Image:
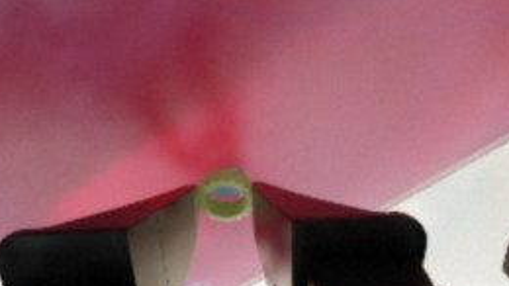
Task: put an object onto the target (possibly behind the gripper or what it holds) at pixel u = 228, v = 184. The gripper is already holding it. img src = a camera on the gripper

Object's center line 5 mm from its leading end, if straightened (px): [229, 198]
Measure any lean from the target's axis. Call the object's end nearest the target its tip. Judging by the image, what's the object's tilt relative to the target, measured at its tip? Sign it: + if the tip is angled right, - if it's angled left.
13°
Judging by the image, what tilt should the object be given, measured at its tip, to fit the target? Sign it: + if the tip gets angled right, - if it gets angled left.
-13°
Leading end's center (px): [226, 189]
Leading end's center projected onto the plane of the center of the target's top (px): [223, 182]
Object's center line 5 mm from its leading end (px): [225, 198]
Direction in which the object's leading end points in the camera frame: [-0.02, -0.67, 0.75]
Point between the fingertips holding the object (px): [227, 192]
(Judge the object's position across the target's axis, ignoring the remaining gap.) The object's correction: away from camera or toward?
Away from the camera.
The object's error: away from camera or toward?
Toward the camera.
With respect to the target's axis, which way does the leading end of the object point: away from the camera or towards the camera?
Away
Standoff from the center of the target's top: 4.0 mm
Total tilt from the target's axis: 14°
